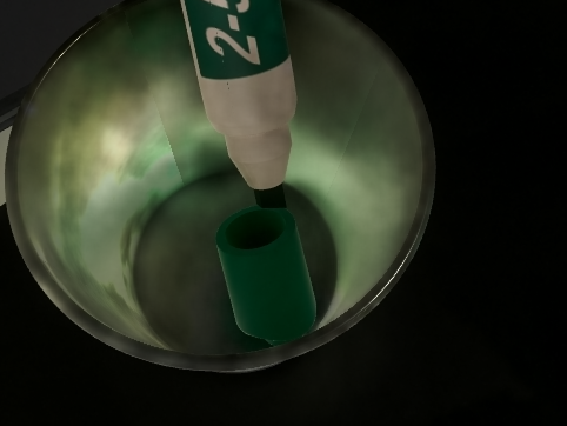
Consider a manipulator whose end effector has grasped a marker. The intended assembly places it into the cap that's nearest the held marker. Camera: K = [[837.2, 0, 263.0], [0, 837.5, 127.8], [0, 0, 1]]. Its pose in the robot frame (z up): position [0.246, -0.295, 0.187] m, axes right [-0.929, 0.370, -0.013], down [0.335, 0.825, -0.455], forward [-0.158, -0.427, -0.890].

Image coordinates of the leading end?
(275, 209)
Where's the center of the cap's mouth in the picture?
(255, 229)
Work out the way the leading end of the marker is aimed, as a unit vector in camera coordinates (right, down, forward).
[0.18, 0.90, 0.40]
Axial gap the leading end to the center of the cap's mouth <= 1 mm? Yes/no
no
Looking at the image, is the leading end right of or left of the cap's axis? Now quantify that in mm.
right, 4.9 mm
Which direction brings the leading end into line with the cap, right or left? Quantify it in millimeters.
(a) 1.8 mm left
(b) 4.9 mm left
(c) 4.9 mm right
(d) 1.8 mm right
b
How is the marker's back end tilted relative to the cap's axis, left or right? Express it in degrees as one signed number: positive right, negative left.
3
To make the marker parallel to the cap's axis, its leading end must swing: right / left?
right
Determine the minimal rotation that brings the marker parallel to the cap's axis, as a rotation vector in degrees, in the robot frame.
[-5, 4, 2]
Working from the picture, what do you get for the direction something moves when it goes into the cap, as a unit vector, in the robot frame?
[0.00, 0.57, -0.82]
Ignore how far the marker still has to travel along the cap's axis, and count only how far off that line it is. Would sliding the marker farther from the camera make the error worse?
No
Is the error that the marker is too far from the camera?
No
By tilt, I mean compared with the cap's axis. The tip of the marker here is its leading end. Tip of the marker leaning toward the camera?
Yes
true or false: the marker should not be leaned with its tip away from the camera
false
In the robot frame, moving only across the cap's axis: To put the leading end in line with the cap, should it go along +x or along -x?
+x
